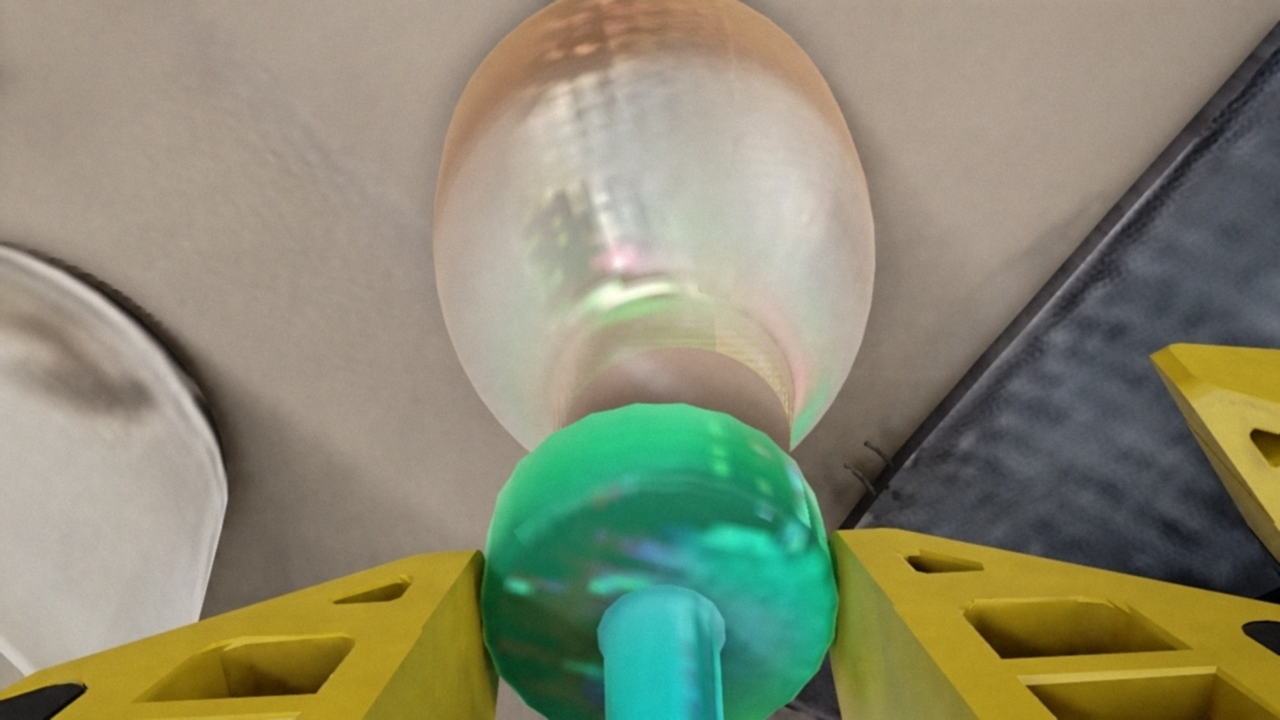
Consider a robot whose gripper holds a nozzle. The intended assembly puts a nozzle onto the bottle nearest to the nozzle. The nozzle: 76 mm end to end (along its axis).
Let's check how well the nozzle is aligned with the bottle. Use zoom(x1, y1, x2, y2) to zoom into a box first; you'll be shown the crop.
zoom(380, 200, 900, 720)
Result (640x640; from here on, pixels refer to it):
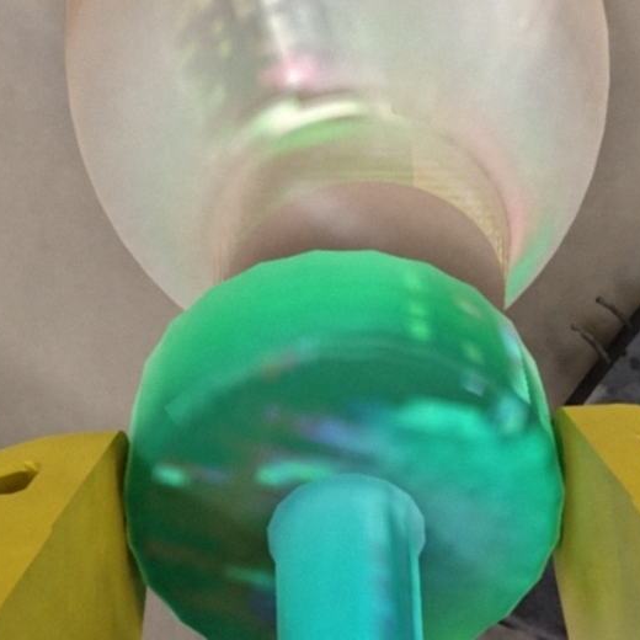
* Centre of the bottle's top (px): (364, 304)
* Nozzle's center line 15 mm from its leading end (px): (347, 555)
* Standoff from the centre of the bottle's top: 12.4 mm
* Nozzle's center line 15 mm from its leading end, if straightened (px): (348, 557)
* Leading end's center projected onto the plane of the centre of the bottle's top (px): (332, 333)

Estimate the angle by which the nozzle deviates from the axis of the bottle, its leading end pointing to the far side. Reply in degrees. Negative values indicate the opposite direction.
+1

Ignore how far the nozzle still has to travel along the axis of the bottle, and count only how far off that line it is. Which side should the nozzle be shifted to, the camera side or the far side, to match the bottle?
The camera side, 2.6 mm.

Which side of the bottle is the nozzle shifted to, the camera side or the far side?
The far side, 2.6 mm.

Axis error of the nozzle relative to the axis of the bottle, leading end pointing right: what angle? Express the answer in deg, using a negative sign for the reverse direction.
0
